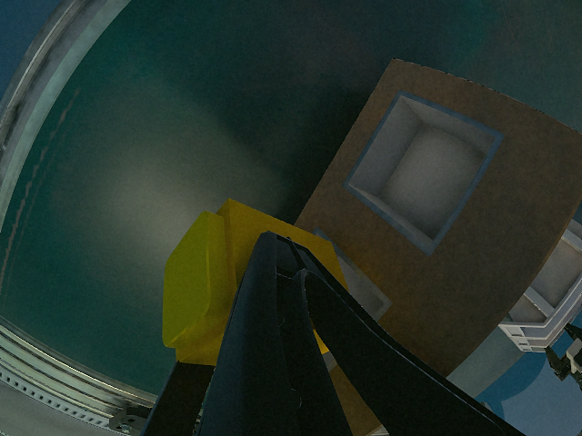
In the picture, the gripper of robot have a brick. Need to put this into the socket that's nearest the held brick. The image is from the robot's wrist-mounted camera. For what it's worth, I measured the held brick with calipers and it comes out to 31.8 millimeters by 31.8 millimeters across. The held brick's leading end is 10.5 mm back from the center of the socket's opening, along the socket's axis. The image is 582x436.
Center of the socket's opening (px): (318, 304)
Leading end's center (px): (310, 308)
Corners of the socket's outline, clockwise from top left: (317, 232), (384, 303), (319, 373), (271, 302)
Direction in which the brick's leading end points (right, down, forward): [0.73, 0.33, 0.59]
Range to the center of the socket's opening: 10.3 cm
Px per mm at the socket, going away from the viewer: 2.1
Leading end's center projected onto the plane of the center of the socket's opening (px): (330, 306)
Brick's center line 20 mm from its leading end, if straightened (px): (260, 311)
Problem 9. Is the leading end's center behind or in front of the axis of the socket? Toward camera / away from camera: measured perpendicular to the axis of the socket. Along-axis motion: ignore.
In front
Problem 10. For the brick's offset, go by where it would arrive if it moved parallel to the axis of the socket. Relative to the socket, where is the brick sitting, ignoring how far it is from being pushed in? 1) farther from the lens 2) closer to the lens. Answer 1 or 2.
2
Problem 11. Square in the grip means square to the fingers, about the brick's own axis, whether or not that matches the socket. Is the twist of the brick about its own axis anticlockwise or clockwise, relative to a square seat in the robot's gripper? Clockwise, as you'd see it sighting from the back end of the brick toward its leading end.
Clockwise
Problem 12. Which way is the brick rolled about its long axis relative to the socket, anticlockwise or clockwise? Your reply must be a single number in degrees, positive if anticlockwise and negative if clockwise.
-17
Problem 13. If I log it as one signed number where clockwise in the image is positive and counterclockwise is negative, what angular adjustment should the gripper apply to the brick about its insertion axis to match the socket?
-17°
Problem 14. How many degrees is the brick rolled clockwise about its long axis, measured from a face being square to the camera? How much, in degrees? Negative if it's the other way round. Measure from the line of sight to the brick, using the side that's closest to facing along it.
-33
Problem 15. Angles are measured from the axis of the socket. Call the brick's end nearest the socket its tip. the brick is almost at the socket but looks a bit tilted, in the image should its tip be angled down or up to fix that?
its tip should be angled up.
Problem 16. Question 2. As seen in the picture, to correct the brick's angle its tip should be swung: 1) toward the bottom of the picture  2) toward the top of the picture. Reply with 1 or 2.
2
